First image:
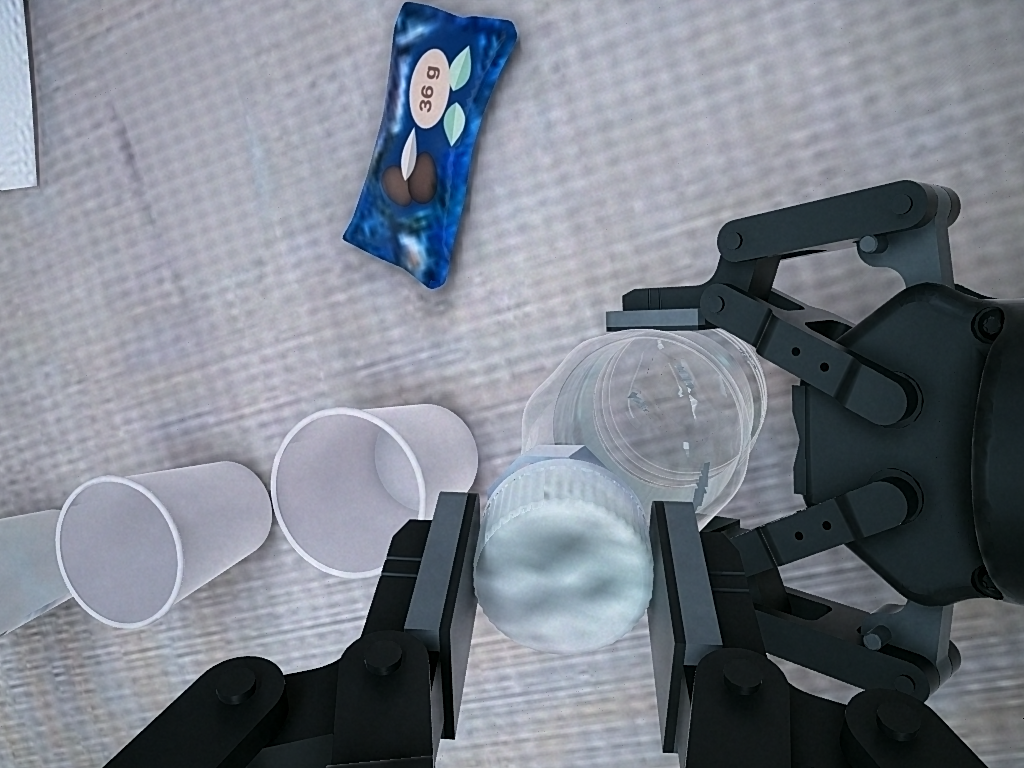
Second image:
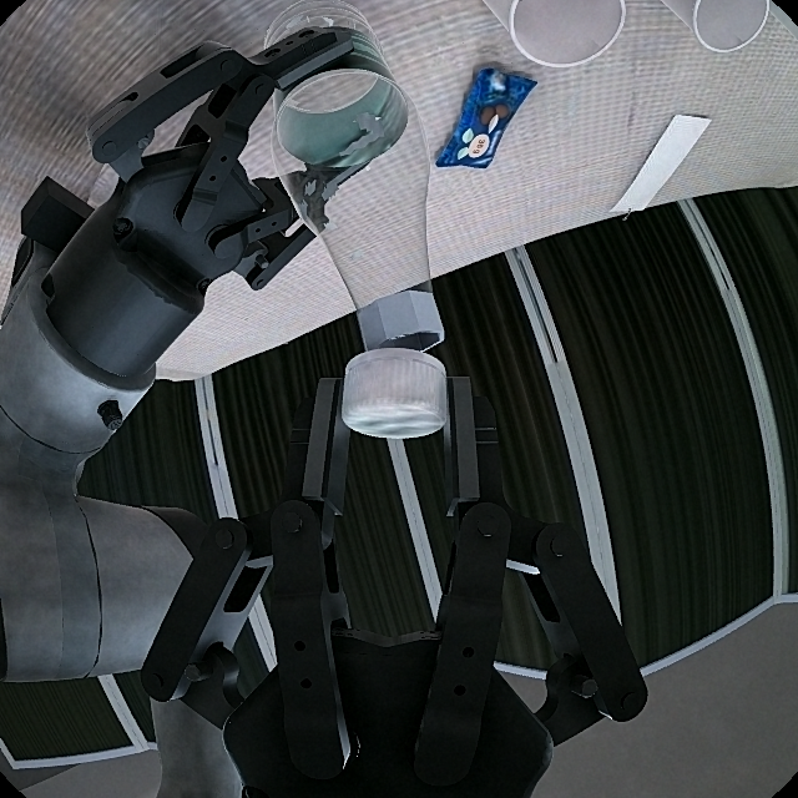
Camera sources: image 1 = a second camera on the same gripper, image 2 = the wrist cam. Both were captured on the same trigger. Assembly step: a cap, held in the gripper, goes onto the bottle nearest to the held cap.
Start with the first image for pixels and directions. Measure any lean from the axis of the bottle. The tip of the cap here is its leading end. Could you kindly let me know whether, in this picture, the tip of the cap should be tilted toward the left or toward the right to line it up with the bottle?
The tip should be tilted toward the right.
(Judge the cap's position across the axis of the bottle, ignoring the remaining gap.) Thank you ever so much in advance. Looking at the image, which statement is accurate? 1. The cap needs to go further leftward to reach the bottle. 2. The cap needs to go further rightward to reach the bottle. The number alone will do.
1
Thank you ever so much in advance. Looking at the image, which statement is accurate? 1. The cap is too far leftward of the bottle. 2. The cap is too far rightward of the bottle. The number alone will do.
2
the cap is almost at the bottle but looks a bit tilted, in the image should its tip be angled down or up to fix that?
its tip should be angled down.
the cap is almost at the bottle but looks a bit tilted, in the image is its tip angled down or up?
its tip is angled up.
